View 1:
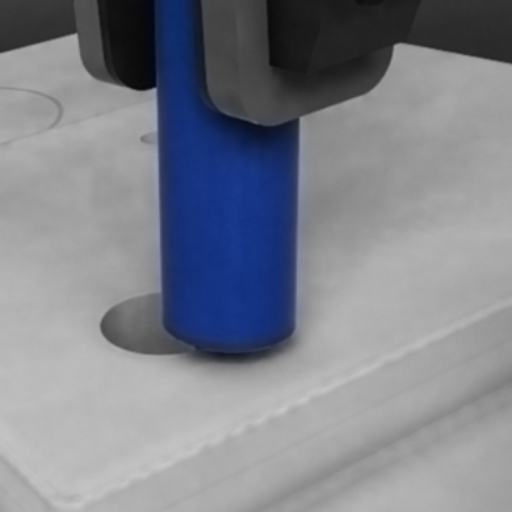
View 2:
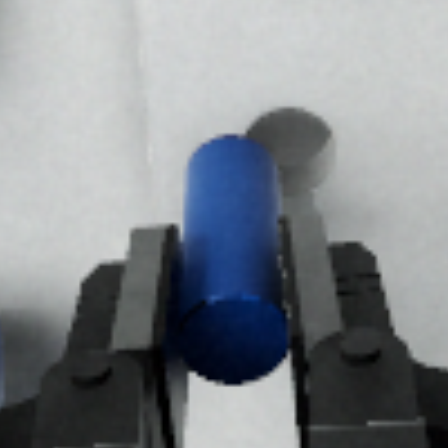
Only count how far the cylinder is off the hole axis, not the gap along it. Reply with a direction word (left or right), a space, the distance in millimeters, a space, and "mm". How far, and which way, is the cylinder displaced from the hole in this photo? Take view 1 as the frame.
right 8.0 mm
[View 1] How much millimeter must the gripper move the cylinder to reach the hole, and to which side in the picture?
8.0 mm to the left
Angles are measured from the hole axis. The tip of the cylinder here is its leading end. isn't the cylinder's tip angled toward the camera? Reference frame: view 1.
yes
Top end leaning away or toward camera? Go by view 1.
away
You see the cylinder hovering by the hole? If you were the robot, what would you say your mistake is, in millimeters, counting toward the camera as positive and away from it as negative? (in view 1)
+6.8 mm
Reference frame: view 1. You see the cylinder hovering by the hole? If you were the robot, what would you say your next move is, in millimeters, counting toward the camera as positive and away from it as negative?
-6.8 mm
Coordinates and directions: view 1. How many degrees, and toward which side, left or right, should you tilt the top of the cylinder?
3 degrees, left
